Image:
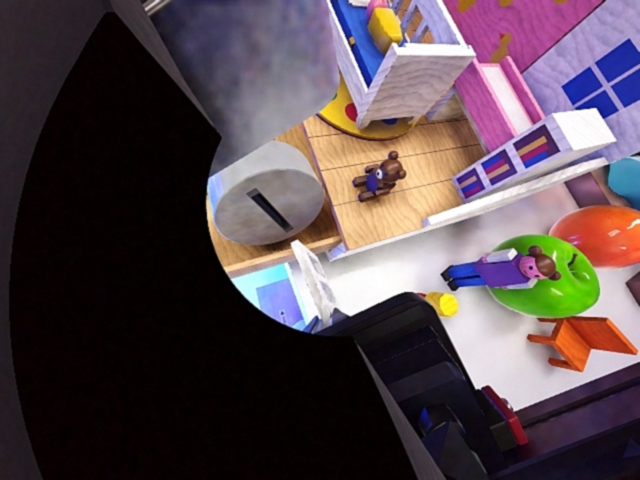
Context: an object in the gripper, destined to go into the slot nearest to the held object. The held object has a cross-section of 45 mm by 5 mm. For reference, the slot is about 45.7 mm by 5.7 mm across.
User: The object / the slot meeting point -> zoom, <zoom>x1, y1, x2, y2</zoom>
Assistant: <zoom>180, 130, 380, 330</zoom>
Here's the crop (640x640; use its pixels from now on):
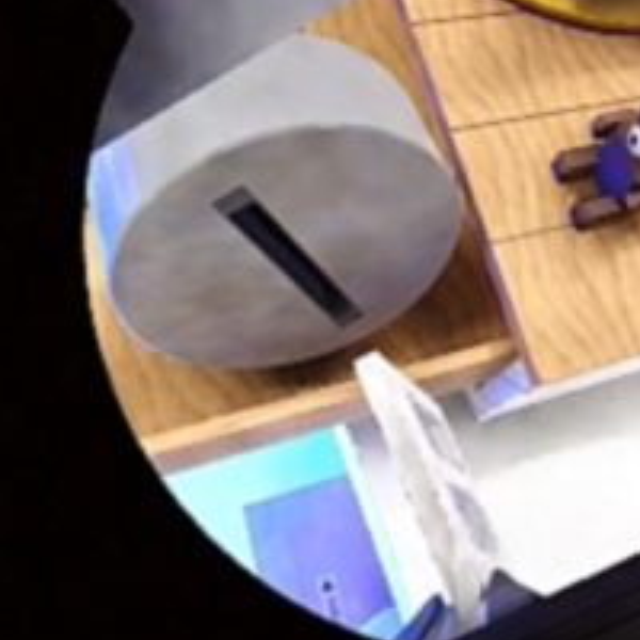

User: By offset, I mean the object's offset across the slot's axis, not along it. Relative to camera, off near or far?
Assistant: Far

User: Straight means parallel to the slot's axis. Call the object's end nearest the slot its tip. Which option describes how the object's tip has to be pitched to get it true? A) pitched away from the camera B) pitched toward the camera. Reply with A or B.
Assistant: A

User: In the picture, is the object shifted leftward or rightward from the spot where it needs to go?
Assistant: It's shifted rightward.

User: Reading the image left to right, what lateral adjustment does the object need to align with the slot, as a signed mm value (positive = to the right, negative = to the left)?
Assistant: -10.6 mm

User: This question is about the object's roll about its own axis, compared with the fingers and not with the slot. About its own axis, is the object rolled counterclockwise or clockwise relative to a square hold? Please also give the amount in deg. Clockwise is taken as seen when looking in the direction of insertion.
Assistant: Clockwise, 0.1°
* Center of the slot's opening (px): (300,268)
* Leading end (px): (401,386)
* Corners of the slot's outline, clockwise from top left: (227,216), (254,200), (355,308), (334,320)
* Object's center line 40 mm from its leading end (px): (478,562)
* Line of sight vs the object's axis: 68.5°
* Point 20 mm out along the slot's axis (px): (328,345)
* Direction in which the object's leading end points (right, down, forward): [-0.40, -0.83, 0.38]
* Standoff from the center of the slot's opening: 25.5 mm
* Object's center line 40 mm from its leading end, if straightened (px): (474,561)
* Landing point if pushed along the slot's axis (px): (363,295)
